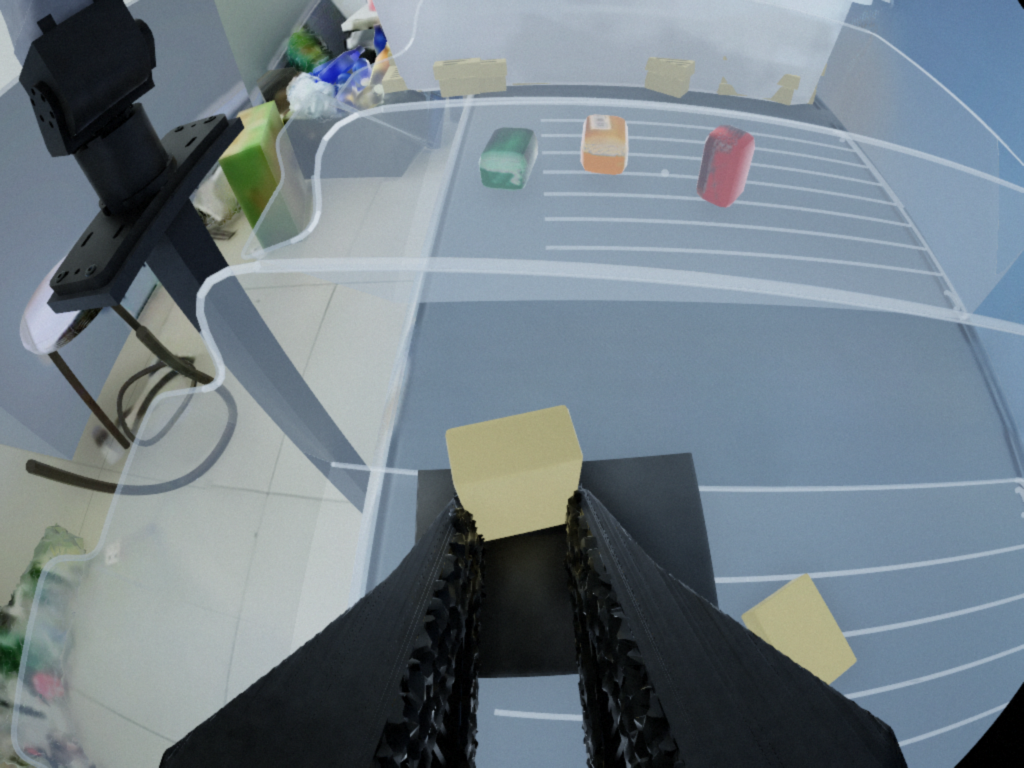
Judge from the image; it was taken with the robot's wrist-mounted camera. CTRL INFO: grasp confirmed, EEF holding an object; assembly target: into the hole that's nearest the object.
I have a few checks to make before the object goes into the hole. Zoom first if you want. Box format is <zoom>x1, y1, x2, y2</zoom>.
<zoom>420, 420, 620, 620</zoom>
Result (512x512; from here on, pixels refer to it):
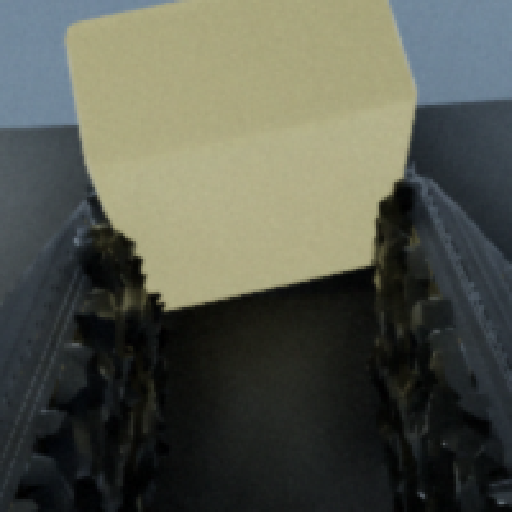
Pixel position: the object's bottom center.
[255, 232]
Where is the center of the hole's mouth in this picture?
[265, 227]
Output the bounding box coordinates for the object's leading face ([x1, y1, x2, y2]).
[122, 148, 392, 318]
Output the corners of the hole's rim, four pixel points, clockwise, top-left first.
[135, 166], [389, 152], [401, 288], [135, 302]
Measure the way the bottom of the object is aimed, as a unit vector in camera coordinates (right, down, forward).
[0.05, 0.56, 0.83]
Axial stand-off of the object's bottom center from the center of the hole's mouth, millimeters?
4.6 mm
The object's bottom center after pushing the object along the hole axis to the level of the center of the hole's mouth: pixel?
[258, 249]
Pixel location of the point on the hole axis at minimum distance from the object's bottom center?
[262, 210]
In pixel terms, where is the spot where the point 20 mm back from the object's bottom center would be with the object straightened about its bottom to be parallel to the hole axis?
[240, 141]
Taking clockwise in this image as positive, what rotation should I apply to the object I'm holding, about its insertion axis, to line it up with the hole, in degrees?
+10°
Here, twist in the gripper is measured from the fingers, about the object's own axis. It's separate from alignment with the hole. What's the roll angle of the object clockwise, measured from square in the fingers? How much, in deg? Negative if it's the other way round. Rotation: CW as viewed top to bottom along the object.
-11
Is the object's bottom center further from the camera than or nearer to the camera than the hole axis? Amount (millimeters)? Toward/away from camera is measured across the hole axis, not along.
nearer, 1.9 mm
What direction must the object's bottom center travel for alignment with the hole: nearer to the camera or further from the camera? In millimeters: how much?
further, 1.9 mm
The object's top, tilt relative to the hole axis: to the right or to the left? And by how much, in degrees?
right, 1°
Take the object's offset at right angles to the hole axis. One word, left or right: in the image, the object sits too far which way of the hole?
left
